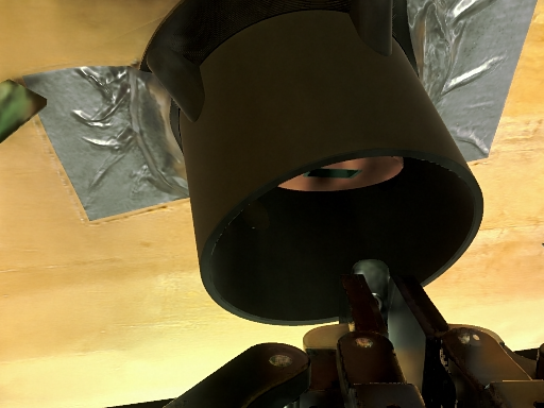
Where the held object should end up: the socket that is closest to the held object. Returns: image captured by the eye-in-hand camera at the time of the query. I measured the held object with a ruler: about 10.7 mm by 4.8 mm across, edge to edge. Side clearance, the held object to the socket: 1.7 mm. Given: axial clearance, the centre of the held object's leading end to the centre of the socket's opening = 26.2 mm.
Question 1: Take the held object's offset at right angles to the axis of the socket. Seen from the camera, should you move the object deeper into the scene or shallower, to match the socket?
Shallower

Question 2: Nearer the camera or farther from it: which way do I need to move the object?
Nearer the camera.

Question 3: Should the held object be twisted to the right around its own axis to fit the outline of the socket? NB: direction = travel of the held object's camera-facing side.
yes

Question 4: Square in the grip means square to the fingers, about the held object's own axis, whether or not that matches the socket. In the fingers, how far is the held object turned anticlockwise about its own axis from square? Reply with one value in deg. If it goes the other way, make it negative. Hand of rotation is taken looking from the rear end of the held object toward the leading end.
-1

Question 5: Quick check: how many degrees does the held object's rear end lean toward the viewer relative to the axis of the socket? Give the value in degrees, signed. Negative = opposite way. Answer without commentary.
-1

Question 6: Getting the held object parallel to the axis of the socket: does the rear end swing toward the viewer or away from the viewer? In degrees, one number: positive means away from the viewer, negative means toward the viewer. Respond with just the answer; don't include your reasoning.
-1

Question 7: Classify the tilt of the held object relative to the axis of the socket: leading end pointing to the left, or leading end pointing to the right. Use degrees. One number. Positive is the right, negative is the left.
1

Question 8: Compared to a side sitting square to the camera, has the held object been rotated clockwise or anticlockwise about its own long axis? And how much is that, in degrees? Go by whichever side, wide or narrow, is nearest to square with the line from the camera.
clockwise, 12°

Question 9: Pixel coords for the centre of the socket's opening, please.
(332, 173)

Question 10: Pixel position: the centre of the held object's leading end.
(369, 260)

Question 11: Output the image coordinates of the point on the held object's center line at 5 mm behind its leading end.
(369, 277)

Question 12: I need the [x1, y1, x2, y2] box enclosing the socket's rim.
[306, 168, 359, 177]

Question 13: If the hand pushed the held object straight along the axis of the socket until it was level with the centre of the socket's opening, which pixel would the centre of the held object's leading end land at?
(362, 175)
